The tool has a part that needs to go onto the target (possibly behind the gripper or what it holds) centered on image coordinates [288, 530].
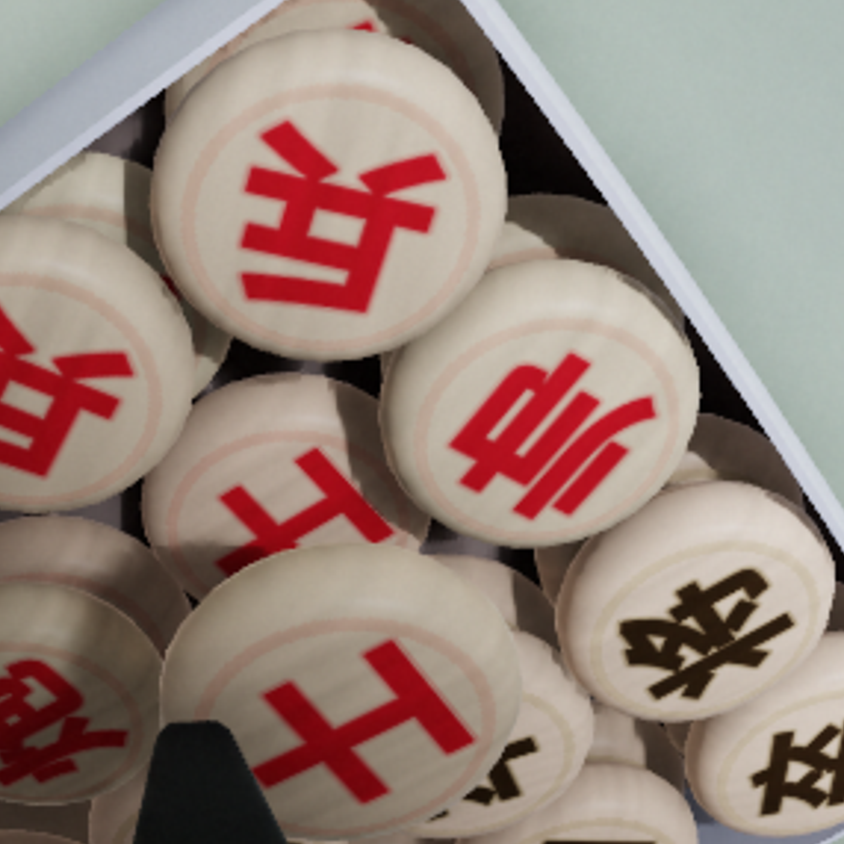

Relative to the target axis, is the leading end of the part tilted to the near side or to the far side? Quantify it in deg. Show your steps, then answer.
If it were straight, the part would be seen about 44° from end-on
It's seen about 41° from end-on
Its rear end leans 44 - 41 = 3° to the near side, so its leading end points to the far side
=> Far side, 3 degrees
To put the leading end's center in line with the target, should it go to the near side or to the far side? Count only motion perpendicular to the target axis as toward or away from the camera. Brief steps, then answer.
Leading end at (337, 663), target at (288, 530)
Gap along the axis ≈ 22.4 mm
Pushed straight on, it lands at (323, 486)
Its miss has a component of 41.9 px to the near side
Scale that way ≈ 8.79 px/mm
Offset = 41.9 / 8.79 = 4.8 mm
=> Far side
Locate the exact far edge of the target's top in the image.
(295, 631)
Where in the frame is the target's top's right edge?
(427, 521)
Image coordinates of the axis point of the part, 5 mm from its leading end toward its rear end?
(341, 707)
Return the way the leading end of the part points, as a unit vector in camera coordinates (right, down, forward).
[0.00, -0.42, 0.91]
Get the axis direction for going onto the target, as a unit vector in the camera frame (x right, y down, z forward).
[0.02, -0.47, 0.88]
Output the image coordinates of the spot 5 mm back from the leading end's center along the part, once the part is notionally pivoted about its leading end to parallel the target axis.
(340, 710)
